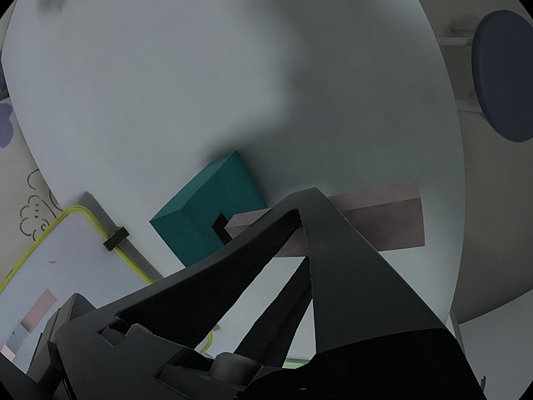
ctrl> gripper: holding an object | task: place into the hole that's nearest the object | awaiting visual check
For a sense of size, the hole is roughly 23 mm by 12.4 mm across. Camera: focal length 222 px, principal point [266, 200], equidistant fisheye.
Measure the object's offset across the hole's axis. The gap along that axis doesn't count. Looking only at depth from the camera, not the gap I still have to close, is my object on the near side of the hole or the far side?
It's on the near side.
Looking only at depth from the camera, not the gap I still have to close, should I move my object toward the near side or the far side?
Toward the far side.
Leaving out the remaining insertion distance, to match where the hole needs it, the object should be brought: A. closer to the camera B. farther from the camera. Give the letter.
B
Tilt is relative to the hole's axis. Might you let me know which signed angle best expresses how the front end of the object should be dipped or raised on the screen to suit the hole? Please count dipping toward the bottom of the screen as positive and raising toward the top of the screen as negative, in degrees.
+6°
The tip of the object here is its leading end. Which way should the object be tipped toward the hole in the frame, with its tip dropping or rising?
dropping
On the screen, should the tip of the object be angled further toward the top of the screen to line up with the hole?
No
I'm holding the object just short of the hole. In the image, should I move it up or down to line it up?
up
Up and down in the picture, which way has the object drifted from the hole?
Down
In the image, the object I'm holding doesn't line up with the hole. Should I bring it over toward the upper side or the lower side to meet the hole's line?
upper
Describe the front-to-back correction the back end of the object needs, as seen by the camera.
Leaning away from the camera
